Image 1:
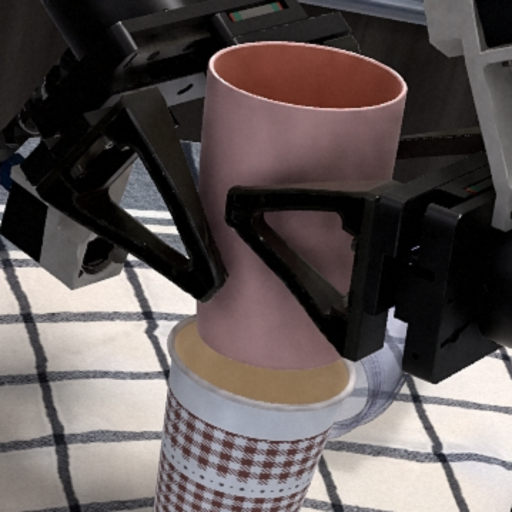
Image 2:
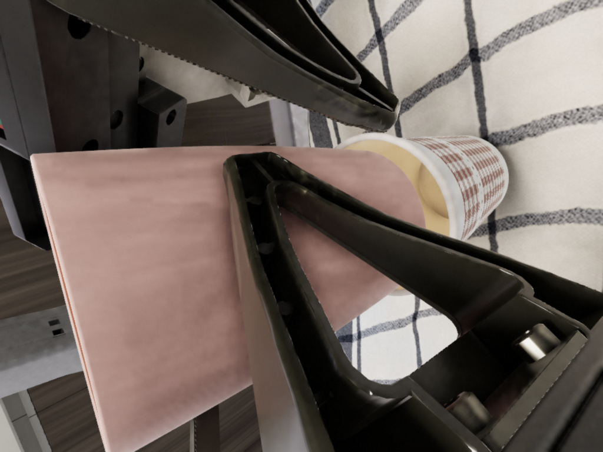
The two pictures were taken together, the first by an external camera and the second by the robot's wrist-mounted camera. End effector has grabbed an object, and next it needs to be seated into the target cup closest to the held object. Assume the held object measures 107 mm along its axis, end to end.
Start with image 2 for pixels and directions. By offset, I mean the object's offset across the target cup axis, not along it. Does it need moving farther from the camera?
Yes.
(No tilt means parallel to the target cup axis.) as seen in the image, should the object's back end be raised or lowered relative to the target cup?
it should be lowered.
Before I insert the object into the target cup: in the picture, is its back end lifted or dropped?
Lifted
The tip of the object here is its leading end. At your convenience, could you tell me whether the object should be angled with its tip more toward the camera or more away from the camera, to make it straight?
Away
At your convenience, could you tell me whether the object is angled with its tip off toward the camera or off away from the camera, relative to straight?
Toward
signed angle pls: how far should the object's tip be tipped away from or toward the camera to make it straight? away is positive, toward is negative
+3°
